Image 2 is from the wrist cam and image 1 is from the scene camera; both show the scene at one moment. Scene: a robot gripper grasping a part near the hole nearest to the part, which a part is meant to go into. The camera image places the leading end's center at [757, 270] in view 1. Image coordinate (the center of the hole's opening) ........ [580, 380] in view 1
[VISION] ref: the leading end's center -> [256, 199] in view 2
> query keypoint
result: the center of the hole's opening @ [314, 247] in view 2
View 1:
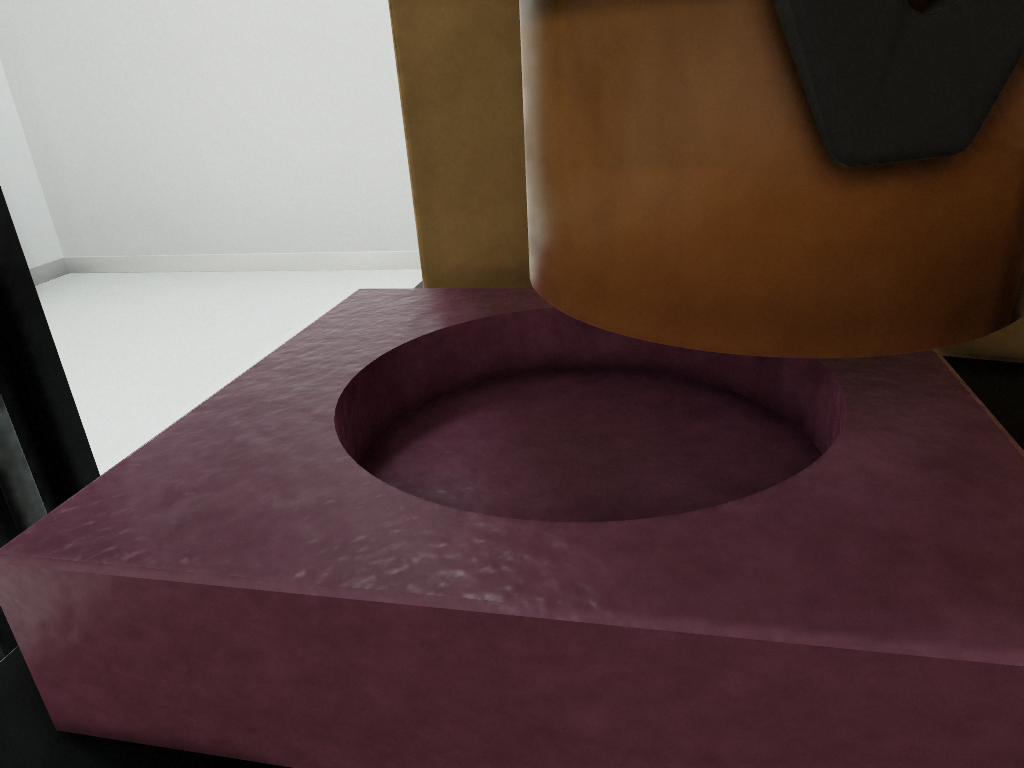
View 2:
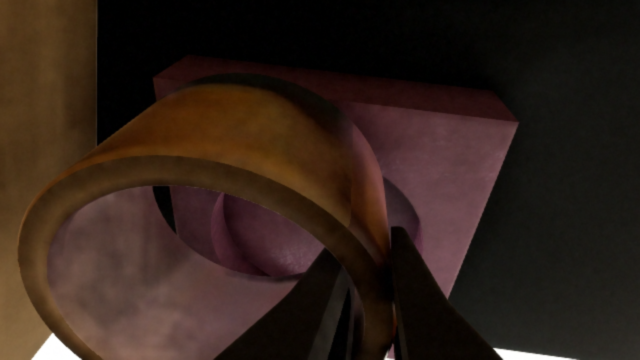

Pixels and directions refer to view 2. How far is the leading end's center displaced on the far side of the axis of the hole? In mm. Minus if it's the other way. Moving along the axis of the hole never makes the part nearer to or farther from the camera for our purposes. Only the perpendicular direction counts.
-26.6
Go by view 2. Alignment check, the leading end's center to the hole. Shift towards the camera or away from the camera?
away
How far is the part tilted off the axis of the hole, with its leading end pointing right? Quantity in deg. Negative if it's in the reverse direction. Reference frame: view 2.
-0.6
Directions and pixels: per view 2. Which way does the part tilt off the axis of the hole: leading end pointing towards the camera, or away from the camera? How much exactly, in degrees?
away, 1.3 degrees
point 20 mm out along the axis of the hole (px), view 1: [577, 269]
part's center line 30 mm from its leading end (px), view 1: [774, 94]
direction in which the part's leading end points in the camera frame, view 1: [0.05, 0.91, 0.42]
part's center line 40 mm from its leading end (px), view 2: [217, 292]
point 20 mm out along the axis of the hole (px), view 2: [308, 285]
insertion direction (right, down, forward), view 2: [0.10, -0.53, 0.84]
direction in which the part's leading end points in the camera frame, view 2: [0.09, -0.52, 0.85]
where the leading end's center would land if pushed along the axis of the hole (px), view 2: [265, 176]
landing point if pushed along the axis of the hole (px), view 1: [752, 341]
